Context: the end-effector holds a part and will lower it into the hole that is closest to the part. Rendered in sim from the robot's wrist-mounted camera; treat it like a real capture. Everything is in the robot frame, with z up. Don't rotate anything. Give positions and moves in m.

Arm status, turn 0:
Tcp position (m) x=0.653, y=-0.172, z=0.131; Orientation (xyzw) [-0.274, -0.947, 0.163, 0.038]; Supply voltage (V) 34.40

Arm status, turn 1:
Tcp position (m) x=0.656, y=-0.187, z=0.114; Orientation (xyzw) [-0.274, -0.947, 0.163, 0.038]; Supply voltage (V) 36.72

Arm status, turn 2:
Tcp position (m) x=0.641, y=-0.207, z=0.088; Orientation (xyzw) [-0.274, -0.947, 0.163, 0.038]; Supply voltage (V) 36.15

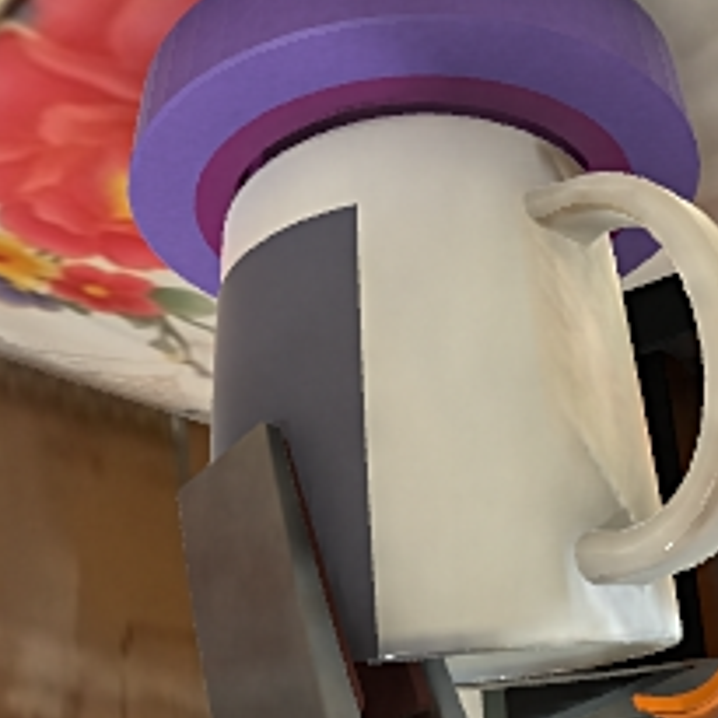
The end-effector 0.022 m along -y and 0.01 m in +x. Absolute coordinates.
x=0.651, y=-0.229, z=0.088
